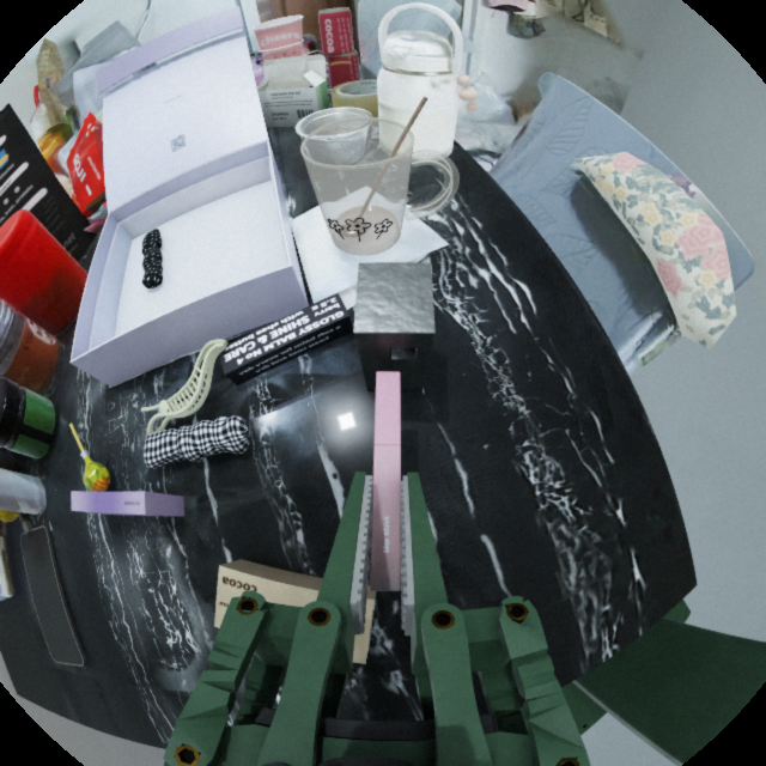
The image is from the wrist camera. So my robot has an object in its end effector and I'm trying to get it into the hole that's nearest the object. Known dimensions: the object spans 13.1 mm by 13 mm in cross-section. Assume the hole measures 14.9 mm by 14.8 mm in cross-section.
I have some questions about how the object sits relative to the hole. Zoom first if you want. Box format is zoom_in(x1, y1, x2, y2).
zoom_in(280, 310, 450, 480)
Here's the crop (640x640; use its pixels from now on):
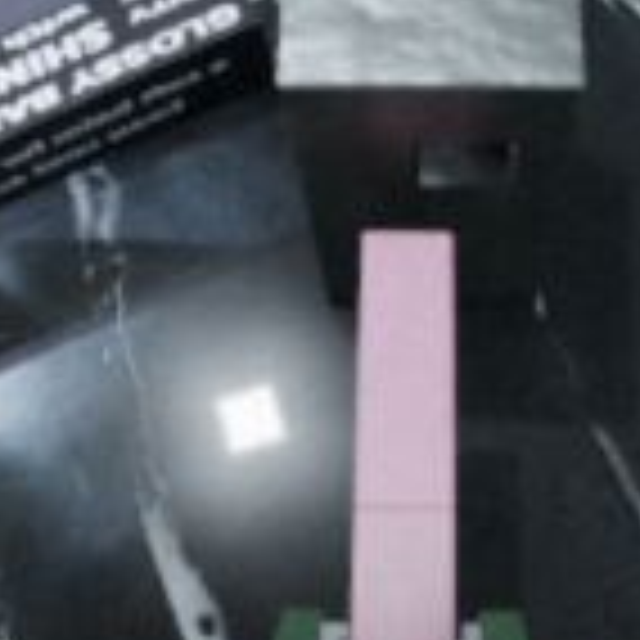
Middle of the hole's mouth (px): [463, 165]
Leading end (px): [406, 253]
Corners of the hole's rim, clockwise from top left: [413, 142], [516, 143], [511, 186], [414, 185]
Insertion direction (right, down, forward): [0.02, -0.93, 0.35]
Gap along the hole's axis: 12.5 mm
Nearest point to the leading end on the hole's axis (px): [464, 242]
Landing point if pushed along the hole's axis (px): [408, 177]
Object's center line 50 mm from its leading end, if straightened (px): [400, 591]
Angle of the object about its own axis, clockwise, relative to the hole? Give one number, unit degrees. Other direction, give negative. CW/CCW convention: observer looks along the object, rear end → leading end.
1.6
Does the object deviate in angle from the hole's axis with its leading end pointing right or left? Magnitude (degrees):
Left, 0.5 degrees
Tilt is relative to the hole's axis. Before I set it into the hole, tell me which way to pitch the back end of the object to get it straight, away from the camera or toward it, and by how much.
Away from the camera by 10.5°
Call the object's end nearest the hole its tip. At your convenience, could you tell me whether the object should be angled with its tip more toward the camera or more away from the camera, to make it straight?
Toward
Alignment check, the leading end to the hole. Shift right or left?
Right
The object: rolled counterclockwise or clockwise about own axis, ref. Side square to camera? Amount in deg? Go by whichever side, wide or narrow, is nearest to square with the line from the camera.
Clockwise, 0.2 degrees
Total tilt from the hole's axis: 10.5 degrees
